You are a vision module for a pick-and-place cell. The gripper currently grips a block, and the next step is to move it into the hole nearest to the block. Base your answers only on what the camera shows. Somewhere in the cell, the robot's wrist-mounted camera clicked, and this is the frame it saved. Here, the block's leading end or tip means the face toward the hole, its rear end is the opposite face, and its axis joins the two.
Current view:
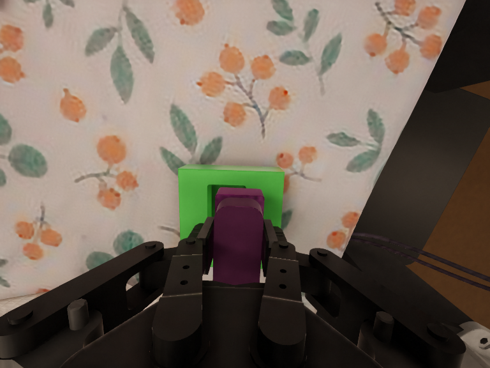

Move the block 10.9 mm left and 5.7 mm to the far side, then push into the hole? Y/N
Yes. It's already straight, so go ahead.

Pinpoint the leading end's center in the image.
[238, 229]

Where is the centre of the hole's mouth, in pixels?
[226, 221]

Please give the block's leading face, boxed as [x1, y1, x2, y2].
[216, 186, 262, 267]

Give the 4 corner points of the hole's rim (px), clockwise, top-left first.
[207, 184], [246, 185], [243, 256], [207, 254]

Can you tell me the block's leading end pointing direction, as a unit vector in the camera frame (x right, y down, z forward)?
[-0.01, -0.21, 0.98]

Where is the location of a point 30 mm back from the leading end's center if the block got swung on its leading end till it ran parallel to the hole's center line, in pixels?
[236, 248]

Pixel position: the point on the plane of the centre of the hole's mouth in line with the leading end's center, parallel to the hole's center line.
[239, 217]

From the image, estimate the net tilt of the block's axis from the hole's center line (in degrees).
1°
